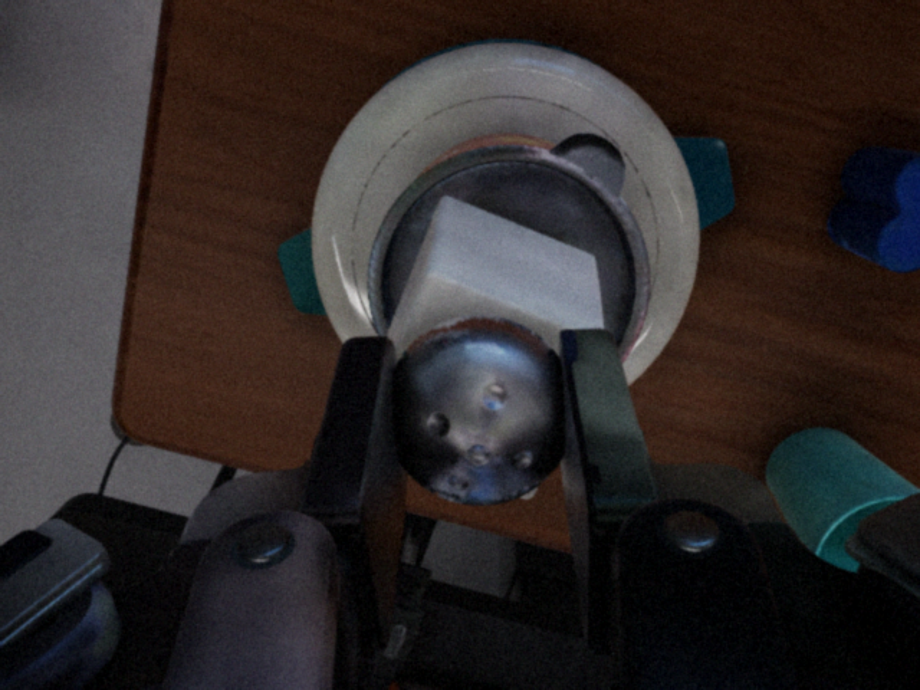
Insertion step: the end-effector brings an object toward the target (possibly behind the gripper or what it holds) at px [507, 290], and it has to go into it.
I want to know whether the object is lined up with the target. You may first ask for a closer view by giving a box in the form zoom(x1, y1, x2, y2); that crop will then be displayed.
zoom(200, 50, 750, 600)
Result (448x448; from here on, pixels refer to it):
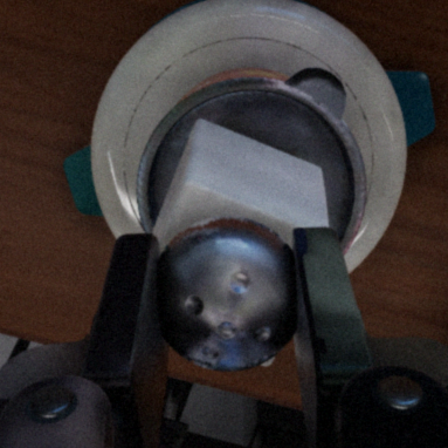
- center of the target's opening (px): (250, 196)
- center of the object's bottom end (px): (234, 203)
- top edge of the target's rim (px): (252, 90)
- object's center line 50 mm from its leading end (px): (230, 259)
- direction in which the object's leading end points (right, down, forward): [0.05, -0.27, 0.96]

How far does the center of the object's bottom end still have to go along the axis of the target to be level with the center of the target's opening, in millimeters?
Hard to tell when looking along the axis: probably 7 to 26 mm. A look from the side would settle it.
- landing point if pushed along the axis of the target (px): (235, 193)

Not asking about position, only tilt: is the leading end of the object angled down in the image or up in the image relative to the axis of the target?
down

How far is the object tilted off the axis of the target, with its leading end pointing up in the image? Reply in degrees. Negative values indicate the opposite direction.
-2

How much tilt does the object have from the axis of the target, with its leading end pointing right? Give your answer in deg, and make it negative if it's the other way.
0

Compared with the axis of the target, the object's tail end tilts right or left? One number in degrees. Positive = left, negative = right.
0

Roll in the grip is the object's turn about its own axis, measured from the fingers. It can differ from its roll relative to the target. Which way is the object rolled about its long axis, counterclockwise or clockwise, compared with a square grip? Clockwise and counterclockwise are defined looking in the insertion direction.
clockwise

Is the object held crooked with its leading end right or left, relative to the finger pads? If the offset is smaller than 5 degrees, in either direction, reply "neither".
neither
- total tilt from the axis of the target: 2 degrees
